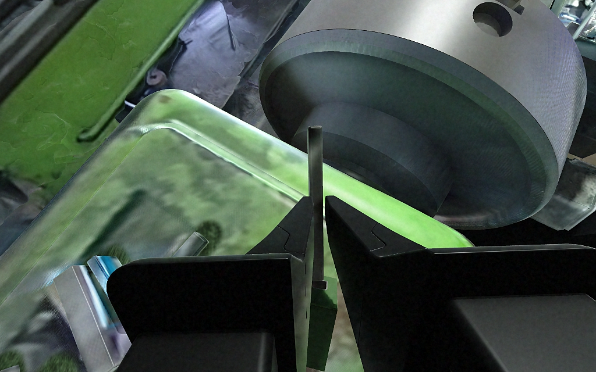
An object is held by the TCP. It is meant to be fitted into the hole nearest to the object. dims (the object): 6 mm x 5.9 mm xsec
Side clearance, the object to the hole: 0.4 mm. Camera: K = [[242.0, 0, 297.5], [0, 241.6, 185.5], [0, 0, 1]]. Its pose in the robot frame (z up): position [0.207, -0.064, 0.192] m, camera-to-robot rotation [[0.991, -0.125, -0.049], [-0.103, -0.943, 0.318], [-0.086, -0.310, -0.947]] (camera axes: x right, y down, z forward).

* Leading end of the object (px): (317, 278)
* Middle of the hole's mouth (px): (319, 284)
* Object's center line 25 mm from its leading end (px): (316, 231)
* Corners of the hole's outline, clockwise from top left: (313, 278), (326, 281), (326, 289), (311, 286)
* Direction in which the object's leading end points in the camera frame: [0.03, 0.97, 0.24]
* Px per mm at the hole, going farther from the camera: 1.2
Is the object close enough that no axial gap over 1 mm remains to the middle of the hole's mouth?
Yes
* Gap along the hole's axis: 0.6 mm
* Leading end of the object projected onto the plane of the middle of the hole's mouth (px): (317, 279)
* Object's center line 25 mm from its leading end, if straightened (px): (325, 232)
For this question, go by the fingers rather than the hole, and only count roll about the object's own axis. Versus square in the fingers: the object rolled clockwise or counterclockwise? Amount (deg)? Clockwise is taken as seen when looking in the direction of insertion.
Hard to tell from this view: somewhere between 24 degrees clockwise and 7 degrees counterclockwise. I'd look again from closer, or from another side.
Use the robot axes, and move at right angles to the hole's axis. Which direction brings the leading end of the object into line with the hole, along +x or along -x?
+x
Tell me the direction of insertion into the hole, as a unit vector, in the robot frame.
[-0.27, -0.82, -0.50]
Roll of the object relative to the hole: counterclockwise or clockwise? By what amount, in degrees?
Can't tell exactly from this view: somewhere between 16 degrees clockwise and 16 degrees counterclockwise. I'd look again from closer, or from another side.
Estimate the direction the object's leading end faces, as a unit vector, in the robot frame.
[-0.10, -0.84, -0.53]
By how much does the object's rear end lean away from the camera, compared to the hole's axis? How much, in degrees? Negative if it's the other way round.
-2
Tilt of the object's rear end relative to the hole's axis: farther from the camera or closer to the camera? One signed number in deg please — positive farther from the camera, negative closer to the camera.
-2
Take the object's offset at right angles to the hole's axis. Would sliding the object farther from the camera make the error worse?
Yes
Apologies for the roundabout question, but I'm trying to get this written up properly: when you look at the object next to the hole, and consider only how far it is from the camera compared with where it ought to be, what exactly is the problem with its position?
It's too far from the camera
